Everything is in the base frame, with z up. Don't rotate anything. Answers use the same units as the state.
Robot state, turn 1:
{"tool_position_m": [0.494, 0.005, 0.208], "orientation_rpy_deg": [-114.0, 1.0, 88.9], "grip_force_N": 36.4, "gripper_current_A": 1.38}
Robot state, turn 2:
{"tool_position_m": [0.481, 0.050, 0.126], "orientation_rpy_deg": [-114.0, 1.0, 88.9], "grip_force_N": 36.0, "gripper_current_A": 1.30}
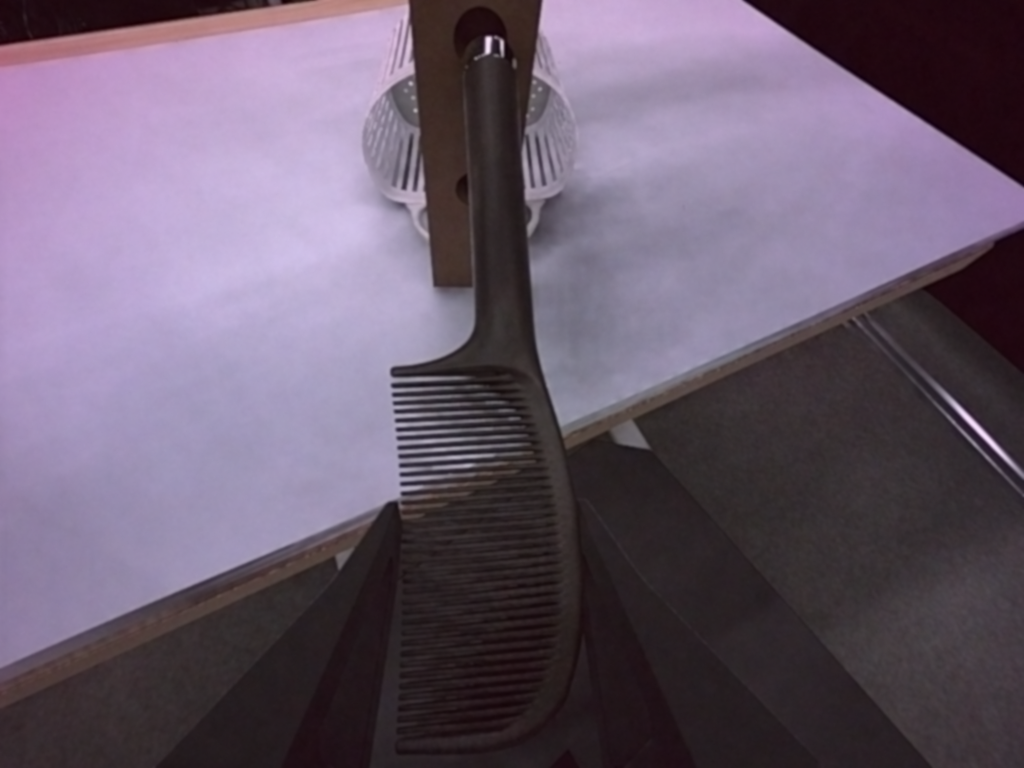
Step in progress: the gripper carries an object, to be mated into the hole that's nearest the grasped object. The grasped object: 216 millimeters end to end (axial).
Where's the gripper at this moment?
[0.481, 0.050, 0.126]
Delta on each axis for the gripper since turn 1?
[-0.013, 0.045, -0.082]
